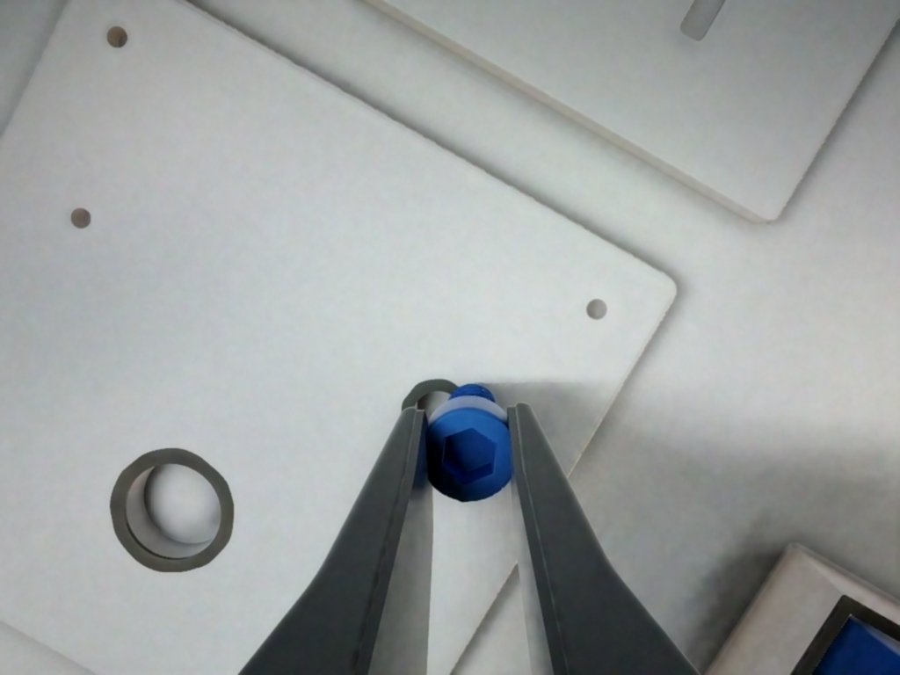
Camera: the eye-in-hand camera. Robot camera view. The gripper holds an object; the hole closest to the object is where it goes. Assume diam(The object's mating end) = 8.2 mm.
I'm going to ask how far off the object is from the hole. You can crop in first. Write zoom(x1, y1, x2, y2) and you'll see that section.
zoom(380, 300, 580, 500)
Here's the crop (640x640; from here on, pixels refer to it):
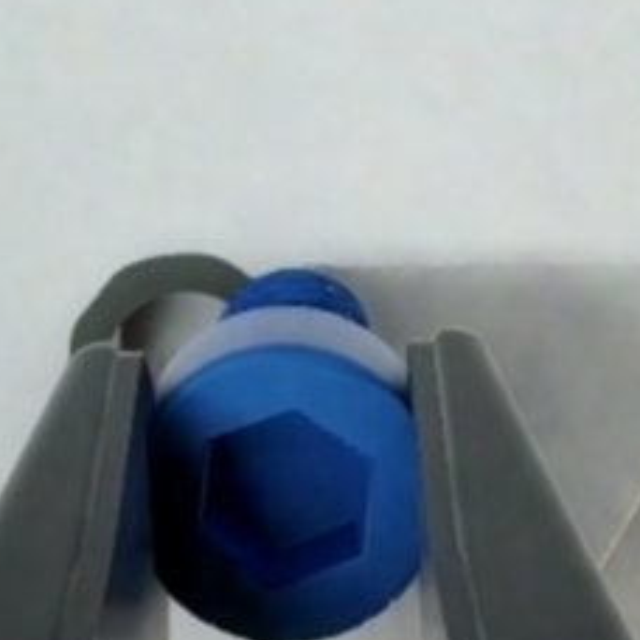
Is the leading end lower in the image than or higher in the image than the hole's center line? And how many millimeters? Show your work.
Leading end at (293, 343), hole at (187, 374)
Gap along the axis ≈ 1.2 mm
Pushed straight in, it lands at (293, 339)
Its miss has a component of 36.2 px up in the image
Scale that way ≈ 18.7 px/mm
Offset = 36.2 / 18.7 = 1.9 mm
Answer: Higher, 1.9 mm
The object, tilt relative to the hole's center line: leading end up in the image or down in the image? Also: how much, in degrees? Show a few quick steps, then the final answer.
Leading end at (293, 343)
20 mm back along its center line: (286, 444)
If it were straight, that would be at (286, 428)
The difference has a component of 16.4 px down in the image
At about 22.2 px/mm, that's 16.4 / 22.2 = 0.7 mm
Its rear end leans asin(0.7 / 20) = 2° that way, so its leading end points up in the image
Answer: Up, 2°
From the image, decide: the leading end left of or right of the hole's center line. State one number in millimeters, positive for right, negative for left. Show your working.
Leading end at (293, 343), hole at (187, 374)
Gap along the axis ≈ 1.2 mm
Pushed straight in, it lands at (293, 339)
Its miss has a component of 105.9 px right
Scale that way ≈ 18.96 px/mm
Offset = 105.9 / 18.96 = 5.6 mm
Answer: +5.6
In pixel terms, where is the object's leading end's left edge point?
(213, 342)
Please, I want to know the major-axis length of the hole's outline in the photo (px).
168 px
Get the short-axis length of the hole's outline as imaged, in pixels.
162 px
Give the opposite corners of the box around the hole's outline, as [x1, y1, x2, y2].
[103, 291, 270, 456]
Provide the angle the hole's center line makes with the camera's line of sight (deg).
12°
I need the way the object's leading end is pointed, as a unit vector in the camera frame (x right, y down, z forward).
[0.04, -0.14, 0.99]
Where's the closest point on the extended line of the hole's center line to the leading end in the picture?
(186, 379)
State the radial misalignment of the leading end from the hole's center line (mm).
5.9 mm
